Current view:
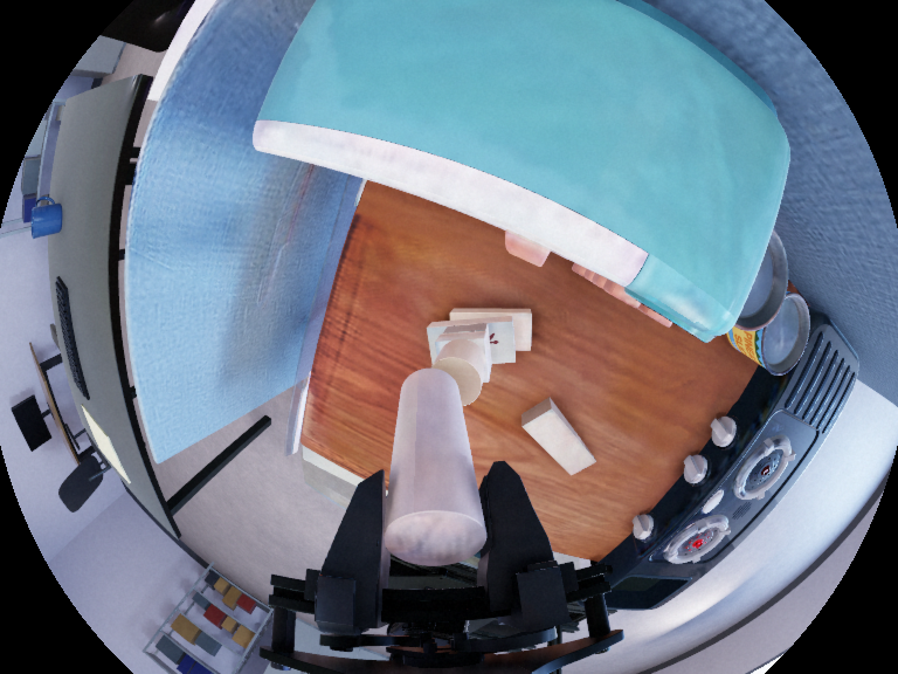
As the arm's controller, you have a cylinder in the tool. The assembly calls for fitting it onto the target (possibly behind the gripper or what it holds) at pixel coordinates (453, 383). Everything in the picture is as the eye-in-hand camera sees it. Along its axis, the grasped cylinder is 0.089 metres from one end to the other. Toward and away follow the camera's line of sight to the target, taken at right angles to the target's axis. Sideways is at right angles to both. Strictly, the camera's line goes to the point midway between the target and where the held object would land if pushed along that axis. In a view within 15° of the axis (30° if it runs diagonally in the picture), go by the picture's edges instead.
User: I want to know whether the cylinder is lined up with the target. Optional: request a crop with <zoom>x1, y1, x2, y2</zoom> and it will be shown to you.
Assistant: <zoom>210, 320, 500, 610</zoom>
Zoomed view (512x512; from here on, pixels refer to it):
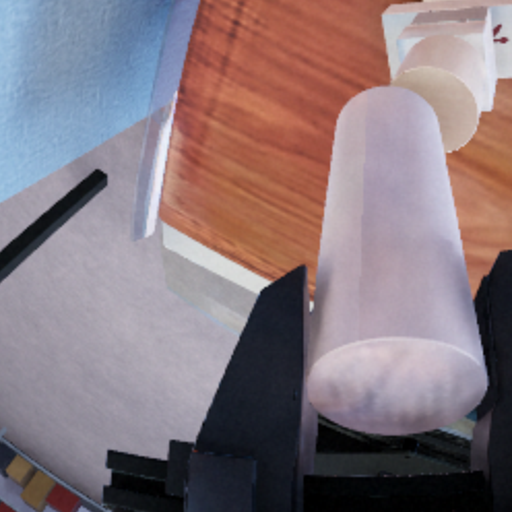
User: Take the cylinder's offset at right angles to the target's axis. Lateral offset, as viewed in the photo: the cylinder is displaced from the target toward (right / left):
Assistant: Left
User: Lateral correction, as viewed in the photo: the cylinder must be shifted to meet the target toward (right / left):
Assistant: Right
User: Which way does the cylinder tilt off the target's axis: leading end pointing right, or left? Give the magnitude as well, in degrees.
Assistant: 14° left
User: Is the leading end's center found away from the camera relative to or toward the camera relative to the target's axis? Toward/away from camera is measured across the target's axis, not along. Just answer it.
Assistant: Away
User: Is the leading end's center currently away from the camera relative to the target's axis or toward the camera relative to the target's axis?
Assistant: Away
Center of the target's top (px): [429, 112]
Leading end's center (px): [387, 131]
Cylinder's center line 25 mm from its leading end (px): [388, 180]
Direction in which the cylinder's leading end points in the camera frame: [-0.07, -0.33, 0.94]
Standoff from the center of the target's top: 9.0 mm
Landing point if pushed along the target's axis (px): [394, 117]
